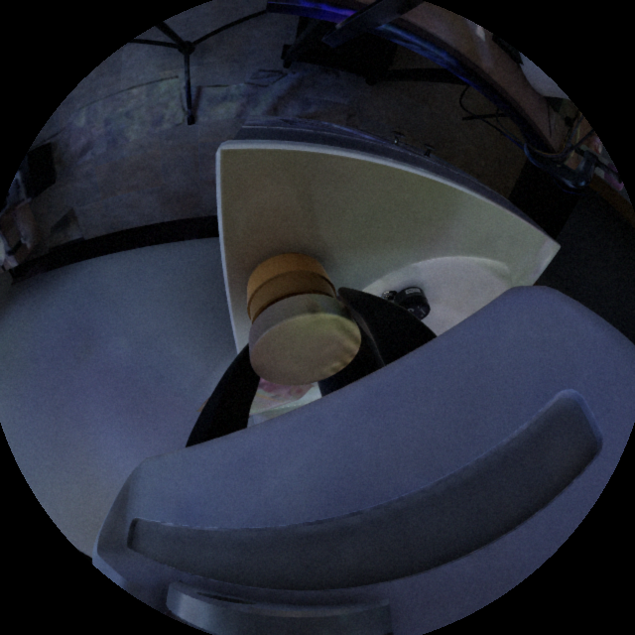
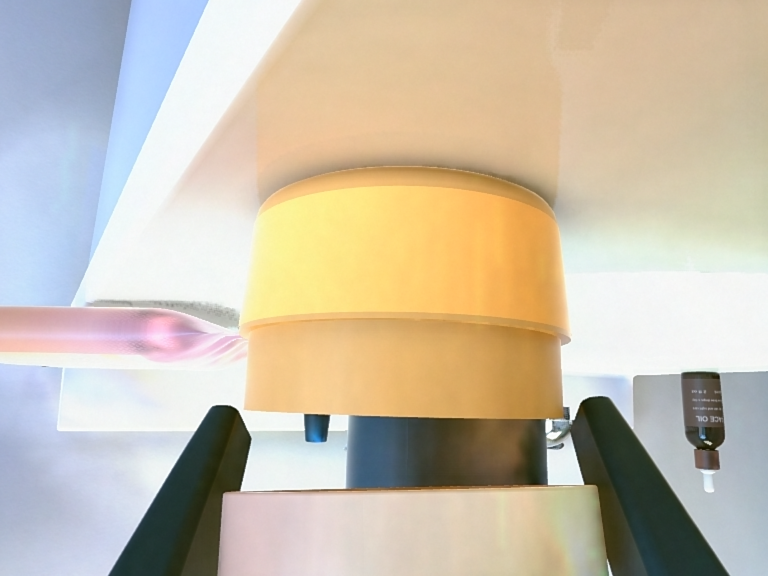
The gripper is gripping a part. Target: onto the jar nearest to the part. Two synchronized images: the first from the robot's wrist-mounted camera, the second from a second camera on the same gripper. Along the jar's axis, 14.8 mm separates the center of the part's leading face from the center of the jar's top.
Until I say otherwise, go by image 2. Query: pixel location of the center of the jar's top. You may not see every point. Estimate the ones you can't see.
[401, 413]

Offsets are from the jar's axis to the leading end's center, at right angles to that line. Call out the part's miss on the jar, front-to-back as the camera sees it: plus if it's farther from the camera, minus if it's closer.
-2.4 mm

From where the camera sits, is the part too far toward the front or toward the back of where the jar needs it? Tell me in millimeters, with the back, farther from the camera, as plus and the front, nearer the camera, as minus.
-2.4 mm

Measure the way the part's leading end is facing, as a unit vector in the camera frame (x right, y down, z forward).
[-0.02, -0.95, 0.33]

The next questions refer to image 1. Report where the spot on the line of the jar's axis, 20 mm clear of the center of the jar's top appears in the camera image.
[303, 345]

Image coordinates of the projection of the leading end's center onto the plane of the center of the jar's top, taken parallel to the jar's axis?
[297, 319]

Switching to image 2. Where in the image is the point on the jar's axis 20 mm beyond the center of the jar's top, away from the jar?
[399, 513]

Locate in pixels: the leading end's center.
[408, 488]

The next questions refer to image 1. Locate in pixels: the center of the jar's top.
[297, 322]

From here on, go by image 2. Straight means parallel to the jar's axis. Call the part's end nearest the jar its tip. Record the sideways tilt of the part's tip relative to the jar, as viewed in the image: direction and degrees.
Left, 3°

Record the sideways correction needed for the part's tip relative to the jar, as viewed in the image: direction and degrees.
Right, 3°

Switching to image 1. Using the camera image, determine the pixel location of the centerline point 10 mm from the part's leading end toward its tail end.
[305, 347]

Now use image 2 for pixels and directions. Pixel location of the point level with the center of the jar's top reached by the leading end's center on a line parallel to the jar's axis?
[409, 413]

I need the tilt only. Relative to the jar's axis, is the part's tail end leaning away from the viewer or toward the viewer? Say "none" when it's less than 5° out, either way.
toward

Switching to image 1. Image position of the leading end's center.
[302, 336]
